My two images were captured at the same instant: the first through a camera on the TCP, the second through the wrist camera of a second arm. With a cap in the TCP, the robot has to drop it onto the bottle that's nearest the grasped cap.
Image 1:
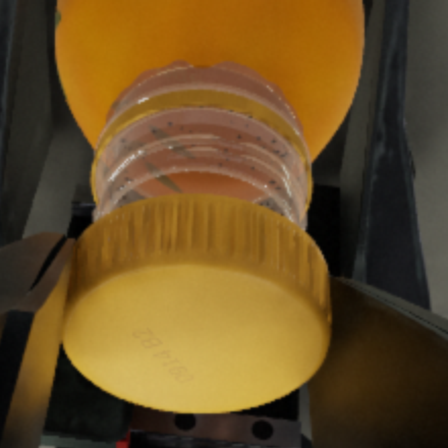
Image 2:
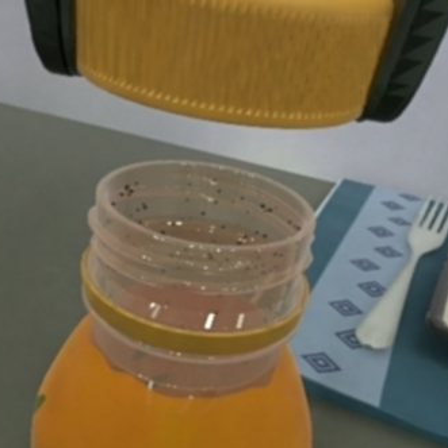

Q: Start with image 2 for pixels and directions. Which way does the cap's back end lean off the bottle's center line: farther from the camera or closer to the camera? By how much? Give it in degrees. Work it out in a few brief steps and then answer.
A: If it were straight, the cap would be seen about 80° from end-on
It's seen about 79° from end-on
Its back end leans 80 - 79 = 1° closer to the camera, so its leading end points farther from the camera
Answer: 1° closer
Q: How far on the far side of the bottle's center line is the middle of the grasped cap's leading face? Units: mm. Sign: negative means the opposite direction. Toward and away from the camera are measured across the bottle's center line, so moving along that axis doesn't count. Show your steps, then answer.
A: Image 2: leading end at (221, 83), bottle at (207, 198)
Image 1: leading end at (197, 284), bottle at (198, 240)
Let g be the gap along the axis, d the offset away from image 2's camera, and s the offset to the right in image 2
s ≈ -0.4 mm
In image 2 it looks 15.0 mm out along the axis: 0.94 g + 0.34 d = 15.0
In image 1 it looks 6.9 mm out along the axis: 0.74 g - 0.67 d + 0.08 s = 6.9
Solving: g = 14.1 mm, d = 5.2 mm
Answer: 5.2
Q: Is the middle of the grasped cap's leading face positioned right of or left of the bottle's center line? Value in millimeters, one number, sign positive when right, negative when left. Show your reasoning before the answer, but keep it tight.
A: Leading end at (221, 83), bottle at (207, 198)
Gap along the axis ≈ 14.1 mm
Pushed straight on, it lands at (206, 186)
Its miss has a component of 2.8 px left
Scale that way ≈ 6.25 px/mm
Offset = 2.8 / 6.25 = 0.4 mm
Answer: -0.4
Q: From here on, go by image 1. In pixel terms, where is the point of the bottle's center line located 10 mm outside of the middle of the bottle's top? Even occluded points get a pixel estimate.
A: (196, 285)
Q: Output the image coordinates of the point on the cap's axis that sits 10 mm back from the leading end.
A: (195, 337)
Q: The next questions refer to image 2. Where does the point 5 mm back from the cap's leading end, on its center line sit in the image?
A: (228, 38)
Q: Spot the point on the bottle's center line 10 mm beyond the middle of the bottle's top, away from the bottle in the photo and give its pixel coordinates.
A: (218, 125)
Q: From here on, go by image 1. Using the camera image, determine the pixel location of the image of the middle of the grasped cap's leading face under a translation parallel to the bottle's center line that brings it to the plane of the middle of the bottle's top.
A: (201, 219)
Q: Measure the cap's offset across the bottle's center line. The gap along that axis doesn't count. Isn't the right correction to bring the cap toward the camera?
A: No
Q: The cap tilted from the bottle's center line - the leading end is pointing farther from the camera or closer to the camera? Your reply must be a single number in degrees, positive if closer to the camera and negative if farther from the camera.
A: 1
